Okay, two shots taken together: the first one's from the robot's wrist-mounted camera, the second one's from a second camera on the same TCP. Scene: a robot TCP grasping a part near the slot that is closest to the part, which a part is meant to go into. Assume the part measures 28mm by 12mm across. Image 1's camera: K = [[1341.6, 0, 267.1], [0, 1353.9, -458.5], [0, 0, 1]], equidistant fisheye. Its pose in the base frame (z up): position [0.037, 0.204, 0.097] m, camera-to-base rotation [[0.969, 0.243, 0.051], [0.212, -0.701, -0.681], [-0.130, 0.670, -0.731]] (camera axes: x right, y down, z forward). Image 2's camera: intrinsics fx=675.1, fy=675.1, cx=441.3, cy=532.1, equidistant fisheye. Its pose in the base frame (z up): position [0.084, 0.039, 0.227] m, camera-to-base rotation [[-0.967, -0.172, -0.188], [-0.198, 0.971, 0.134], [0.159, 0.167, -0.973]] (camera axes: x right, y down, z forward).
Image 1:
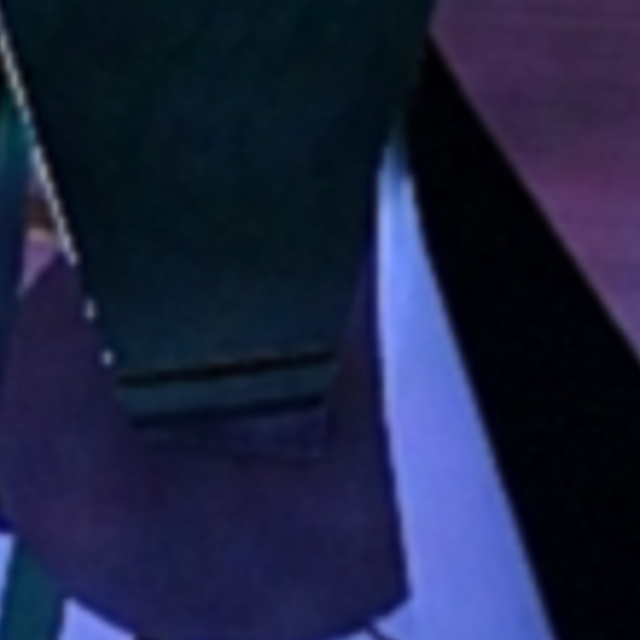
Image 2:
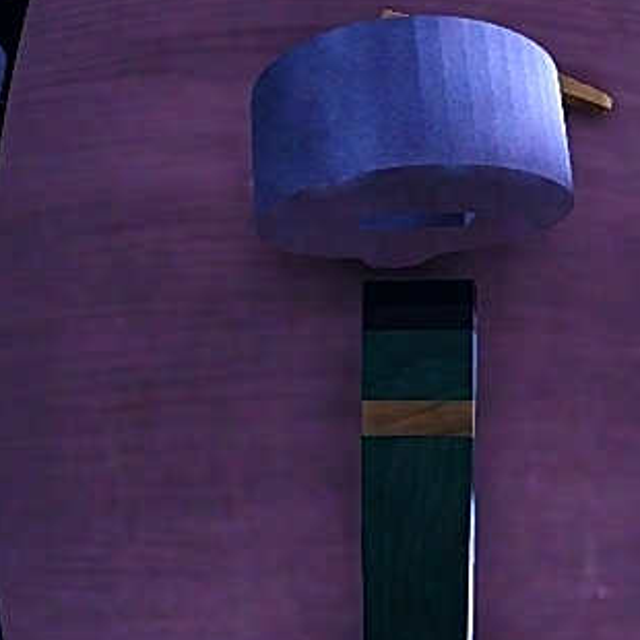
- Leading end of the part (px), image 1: (223, 384)
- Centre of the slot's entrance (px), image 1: (232, 409)
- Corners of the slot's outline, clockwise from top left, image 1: (149, 360), (329, 380), (320, 458), (135, 436)
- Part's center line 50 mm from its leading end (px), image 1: (220, 292)
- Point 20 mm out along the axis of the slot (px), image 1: (219, 384)
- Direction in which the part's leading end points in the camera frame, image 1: [-0.02, 0.75, 0.66]
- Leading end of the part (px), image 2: (420, 283)
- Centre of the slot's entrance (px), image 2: (416, 221)
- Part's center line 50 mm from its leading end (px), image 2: (419, 476)
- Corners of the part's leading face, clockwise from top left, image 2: (361, 280), (473, 278), (476, 286), (372, 288)
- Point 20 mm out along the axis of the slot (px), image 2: (422, 295)
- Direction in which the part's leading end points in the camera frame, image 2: [0.01, -0.98, -0.19]
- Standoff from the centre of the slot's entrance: 16.6 mm
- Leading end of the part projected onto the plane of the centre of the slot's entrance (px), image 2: (415, 222)
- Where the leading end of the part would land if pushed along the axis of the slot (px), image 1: (234, 405)
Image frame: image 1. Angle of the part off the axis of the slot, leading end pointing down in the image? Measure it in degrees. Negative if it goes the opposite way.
0.3
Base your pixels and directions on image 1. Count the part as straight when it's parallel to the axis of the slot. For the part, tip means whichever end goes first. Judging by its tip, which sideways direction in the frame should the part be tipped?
Right
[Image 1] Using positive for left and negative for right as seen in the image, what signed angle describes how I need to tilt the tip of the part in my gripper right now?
-5.6°
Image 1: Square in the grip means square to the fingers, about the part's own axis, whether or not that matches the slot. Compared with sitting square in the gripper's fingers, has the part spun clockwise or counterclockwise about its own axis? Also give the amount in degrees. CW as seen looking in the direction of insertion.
Counterclockwise, 10.9 degrees
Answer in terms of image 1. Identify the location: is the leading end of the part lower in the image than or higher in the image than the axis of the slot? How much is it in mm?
Higher, 0.7 mm
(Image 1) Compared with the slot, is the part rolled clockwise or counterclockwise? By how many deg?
Counterclockwise, 15.9 degrees
